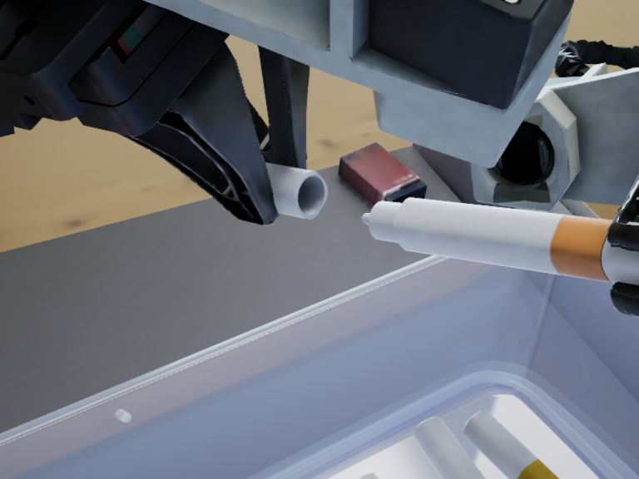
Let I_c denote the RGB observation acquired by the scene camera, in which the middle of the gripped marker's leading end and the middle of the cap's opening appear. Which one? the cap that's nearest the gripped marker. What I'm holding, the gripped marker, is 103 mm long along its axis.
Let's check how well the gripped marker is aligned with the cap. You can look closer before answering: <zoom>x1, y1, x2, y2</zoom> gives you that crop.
<zoom>280, 110, 540, 370</zoom>
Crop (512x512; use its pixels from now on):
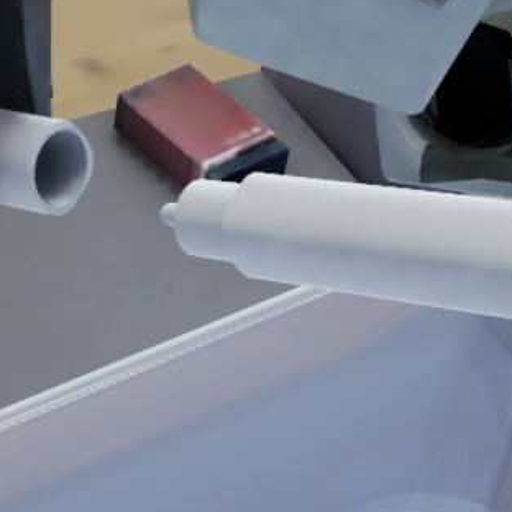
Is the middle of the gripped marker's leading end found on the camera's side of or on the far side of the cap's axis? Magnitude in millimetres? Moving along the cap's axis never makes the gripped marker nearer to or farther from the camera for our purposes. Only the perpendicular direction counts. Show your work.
Leading end at (162, 213), cap at (61, 168)
Gap along the axis ≈ 20.0 mm
Pushed straight in, it lands at (54, 190)
Its miss has a component of 2.2 px towards the camera
Scale that way ≈ 4.64 px/mm
Offset = 2.2 / 4.64 = 0.5 mm
Answer: Camera's side, 0.5 mm
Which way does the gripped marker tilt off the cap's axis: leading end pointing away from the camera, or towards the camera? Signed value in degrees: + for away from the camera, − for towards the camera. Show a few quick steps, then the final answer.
If it were straight, the gripped marker would be seen about 52° from end-on
It's seen about 50° from end-on
Its tail end leans 52 - 50 = 2° towards the camera, so its leading end points away from the camera
Answer: 2
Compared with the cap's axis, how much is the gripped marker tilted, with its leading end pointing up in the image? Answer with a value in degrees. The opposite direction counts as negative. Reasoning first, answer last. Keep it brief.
Leading end at (162, 213)
50 mm back along its center line: (484, 256)
If it were straight, that would be at (487, 281)
The difference has a component of 24.5 px up in the image
At about 8.41 px/mm, that's 24.5 / 8.41 = 2.9 mm
Its tail end leans asin(2.9 / 50) = 3° that way, so its leading end points down in the image
Answer: -3
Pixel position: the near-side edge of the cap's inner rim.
(35, 163)
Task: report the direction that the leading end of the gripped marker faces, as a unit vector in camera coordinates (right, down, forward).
[-0.73, -0.12, 0.67]
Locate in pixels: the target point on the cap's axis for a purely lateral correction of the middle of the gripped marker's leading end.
(169, 190)
